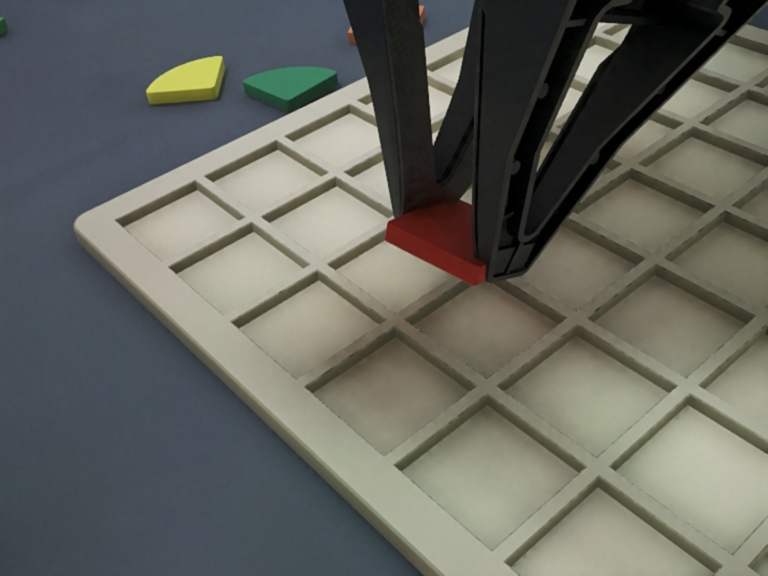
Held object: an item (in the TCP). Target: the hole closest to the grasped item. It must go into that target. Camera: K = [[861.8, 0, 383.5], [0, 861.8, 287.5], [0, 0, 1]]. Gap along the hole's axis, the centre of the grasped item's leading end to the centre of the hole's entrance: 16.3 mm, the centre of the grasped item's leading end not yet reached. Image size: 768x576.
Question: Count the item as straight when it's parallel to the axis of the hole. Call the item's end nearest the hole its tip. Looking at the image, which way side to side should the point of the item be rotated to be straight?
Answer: Right
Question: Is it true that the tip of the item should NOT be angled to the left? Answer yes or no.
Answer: yes
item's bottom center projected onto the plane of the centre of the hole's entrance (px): (461, 300)
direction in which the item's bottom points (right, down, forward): [-0.15, 0.85, 0.50]
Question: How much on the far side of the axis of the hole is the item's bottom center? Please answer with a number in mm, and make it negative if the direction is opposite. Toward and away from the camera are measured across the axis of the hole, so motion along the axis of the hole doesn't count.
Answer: 6
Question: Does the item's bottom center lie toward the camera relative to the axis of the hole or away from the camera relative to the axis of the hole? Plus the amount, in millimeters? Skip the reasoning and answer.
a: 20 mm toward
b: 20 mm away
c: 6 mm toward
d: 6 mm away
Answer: d
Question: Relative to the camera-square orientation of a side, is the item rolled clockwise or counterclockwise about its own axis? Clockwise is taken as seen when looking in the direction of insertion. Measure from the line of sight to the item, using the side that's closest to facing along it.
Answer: clockwise
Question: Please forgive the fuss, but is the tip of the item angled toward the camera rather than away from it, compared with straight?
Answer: Yes
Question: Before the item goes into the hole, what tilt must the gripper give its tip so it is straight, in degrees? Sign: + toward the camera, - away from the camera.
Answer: -12°
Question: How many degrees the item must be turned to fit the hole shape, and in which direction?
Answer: 10° clockwise
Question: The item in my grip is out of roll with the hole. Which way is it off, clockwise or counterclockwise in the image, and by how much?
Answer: Counterclockwise, by 10°.
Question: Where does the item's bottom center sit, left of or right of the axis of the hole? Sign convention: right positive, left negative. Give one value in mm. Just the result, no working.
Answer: -5
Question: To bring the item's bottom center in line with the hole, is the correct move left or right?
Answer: right
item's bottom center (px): (459, 247)
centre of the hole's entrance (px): (484, 318)
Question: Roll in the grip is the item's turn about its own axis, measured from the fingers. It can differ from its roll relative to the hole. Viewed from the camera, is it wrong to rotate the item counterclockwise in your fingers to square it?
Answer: Yes
